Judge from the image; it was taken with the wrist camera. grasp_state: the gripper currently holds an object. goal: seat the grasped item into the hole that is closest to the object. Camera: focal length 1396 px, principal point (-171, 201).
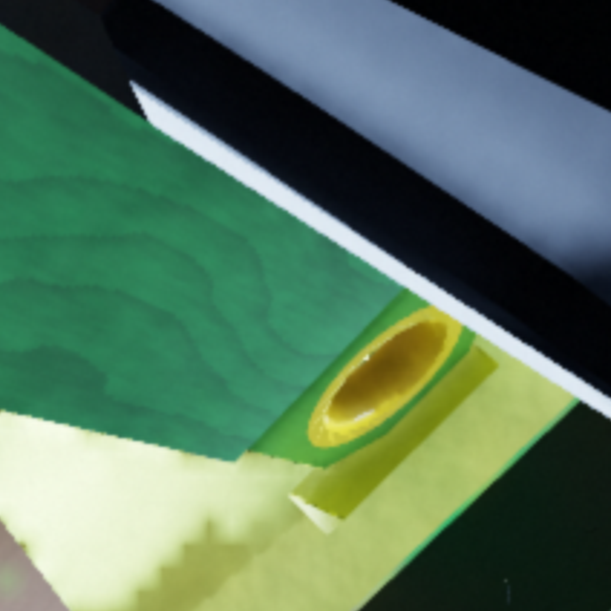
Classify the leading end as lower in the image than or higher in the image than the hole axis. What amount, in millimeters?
5.5 mm higher
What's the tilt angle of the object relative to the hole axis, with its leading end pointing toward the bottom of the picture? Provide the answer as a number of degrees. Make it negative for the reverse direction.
-4
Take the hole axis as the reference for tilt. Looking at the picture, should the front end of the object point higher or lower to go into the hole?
lower
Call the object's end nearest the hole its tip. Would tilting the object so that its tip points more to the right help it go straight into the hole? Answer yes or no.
no
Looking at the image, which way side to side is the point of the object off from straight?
Right
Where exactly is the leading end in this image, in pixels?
(409, 376)
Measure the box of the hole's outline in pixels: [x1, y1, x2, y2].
[288, 327, 500, 536]
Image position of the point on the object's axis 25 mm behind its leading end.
(329, 343)
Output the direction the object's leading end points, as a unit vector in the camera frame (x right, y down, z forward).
[0.64, 0.23, 0.73]
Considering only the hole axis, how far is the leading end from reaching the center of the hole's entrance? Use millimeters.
3.4 mm
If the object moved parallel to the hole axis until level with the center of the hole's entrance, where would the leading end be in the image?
(417, 382)
